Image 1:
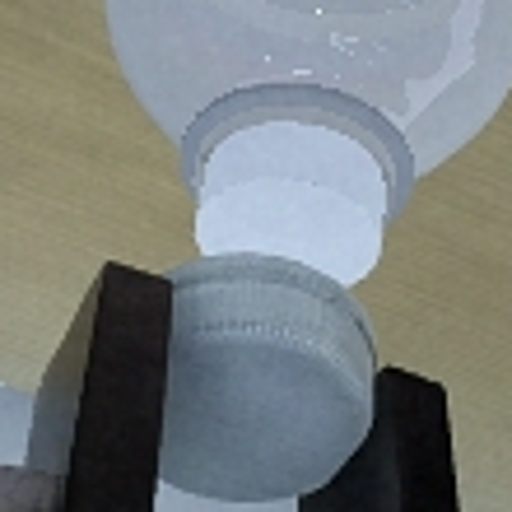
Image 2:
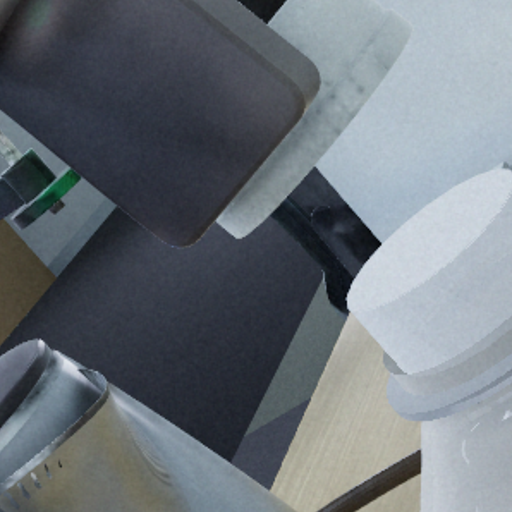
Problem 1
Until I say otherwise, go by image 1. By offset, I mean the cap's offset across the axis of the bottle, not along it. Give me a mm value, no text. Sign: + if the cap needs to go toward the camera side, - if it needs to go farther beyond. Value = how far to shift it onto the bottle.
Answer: -1

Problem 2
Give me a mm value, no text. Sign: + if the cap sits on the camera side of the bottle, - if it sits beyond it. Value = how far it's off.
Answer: 1

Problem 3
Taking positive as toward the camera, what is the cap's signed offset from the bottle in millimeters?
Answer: +1 mm

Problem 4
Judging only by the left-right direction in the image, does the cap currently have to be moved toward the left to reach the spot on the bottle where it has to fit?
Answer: No

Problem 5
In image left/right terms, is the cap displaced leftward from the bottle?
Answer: Yes

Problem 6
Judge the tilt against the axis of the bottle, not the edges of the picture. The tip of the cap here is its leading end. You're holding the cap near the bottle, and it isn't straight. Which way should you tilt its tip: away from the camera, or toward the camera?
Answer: toward

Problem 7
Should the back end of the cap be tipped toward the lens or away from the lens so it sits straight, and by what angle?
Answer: Away from the lens, 10.1°

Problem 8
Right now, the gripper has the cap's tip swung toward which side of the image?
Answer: Left

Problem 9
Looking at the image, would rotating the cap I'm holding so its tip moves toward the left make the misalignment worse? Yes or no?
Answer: Yes
